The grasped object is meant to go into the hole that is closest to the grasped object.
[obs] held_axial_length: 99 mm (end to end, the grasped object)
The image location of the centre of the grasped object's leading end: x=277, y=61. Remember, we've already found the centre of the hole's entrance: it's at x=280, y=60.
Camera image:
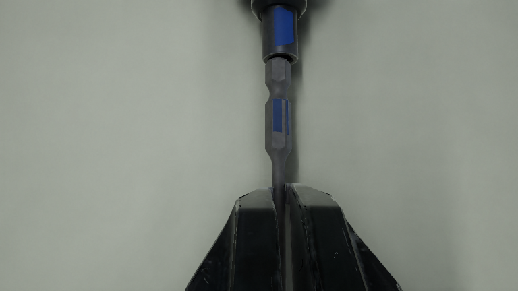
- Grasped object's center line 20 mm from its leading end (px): x=278, y=130
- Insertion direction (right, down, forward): [-0.01, -0.97, 0.22]
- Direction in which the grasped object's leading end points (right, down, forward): [0.00, -0.97, 0.25]
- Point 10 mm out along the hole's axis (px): x=281, y=93
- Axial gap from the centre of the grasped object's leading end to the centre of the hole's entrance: 2 mm
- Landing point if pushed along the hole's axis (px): x=277, y=55
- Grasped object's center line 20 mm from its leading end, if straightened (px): x=279, y=130
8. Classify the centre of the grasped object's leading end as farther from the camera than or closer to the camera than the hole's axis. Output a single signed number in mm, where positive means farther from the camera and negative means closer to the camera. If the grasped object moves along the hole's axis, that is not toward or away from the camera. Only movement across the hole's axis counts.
-3
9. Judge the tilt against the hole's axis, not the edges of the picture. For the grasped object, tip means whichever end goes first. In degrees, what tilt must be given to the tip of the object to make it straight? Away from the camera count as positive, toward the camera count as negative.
-2°
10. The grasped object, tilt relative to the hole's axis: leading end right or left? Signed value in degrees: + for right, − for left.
1
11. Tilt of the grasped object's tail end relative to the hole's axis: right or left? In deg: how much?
1 degree left
